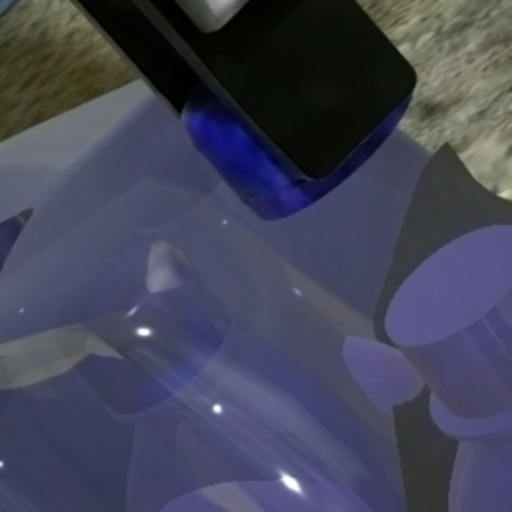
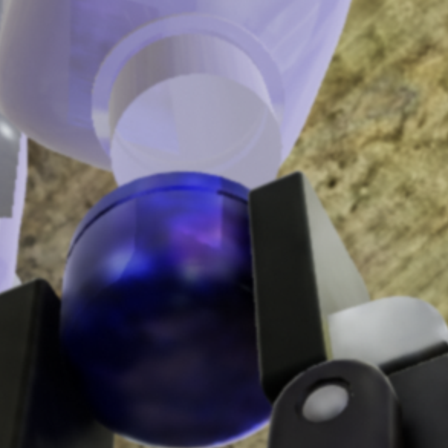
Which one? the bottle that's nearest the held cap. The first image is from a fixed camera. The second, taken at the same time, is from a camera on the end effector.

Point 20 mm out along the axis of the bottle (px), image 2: [207, 219]
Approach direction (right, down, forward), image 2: [-0.03, -0.37, 0.93]
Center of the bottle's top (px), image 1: [455, 283]
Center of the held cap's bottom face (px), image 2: [182, 269]

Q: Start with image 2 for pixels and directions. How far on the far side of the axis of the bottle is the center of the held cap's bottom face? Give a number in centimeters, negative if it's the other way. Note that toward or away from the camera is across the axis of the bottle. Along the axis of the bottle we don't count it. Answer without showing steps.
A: 0.23

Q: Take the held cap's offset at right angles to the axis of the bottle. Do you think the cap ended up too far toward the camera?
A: No
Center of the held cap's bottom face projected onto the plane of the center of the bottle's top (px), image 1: [437, 281]
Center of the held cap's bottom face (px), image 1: [333, 146]

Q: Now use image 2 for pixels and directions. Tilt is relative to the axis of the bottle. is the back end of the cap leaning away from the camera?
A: yes

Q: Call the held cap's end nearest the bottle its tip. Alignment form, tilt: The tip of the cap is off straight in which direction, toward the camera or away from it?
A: The tip is off straight by 4° toward the camera.
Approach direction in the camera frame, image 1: [0.58, 0.71, 0.40]

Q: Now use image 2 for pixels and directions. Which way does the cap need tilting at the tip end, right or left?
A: Left

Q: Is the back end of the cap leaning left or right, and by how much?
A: Left, 4°
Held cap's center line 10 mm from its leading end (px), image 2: [183, 318]
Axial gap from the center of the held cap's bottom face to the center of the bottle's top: 2.81 cm
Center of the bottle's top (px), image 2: [196, 153]
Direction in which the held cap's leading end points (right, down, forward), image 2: [0.02, -0.45, 0.89]
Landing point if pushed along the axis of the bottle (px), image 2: [170, 170]
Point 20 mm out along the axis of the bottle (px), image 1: [382, 187]

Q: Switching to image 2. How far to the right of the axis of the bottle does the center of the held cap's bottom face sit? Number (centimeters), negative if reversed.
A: -0.43
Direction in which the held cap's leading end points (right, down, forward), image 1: [0.65, 0.69, 0.33]
